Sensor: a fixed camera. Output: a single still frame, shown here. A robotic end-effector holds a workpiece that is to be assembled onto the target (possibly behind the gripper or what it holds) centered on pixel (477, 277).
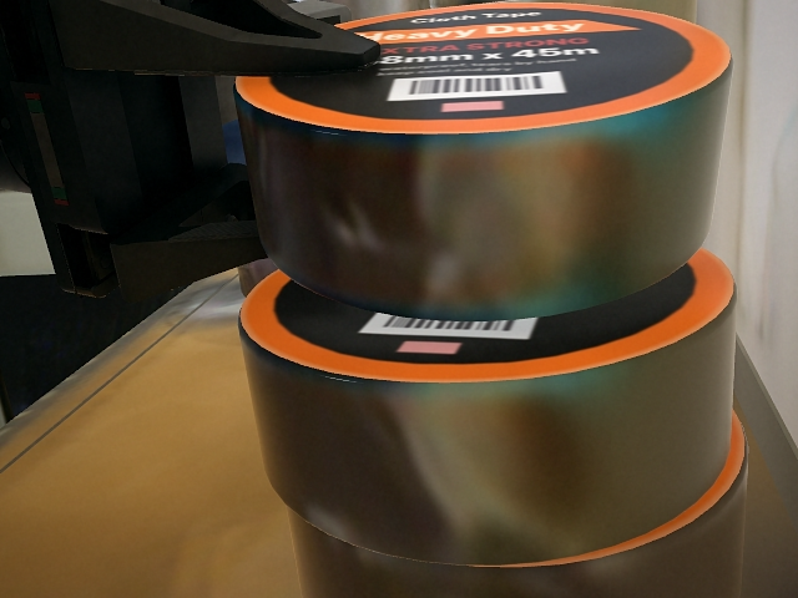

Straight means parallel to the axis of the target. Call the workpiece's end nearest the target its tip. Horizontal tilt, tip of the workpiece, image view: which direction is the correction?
Right
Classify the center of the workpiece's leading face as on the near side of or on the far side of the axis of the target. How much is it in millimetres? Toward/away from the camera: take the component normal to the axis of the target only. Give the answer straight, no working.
Far side, 23.8 mm
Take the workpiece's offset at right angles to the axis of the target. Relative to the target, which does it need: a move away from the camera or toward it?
toward
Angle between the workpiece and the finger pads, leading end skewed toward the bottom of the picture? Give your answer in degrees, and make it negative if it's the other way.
87
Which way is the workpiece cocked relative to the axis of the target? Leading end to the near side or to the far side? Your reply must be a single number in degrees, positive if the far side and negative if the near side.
11
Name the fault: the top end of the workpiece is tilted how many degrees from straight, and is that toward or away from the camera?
11 degrees toward the camera
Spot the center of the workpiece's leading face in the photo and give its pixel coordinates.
x=477, y=204
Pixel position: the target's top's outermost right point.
x=724, y=259
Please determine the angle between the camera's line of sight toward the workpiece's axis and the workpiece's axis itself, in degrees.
66°
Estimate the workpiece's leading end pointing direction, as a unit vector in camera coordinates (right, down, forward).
[0.08, 0.86, 0.51]
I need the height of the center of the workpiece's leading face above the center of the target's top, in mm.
14.9 mm
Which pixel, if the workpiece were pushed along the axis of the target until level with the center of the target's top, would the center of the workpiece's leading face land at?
x=480, y=252
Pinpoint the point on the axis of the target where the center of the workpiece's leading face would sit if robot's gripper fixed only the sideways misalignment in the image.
x=473, y=225
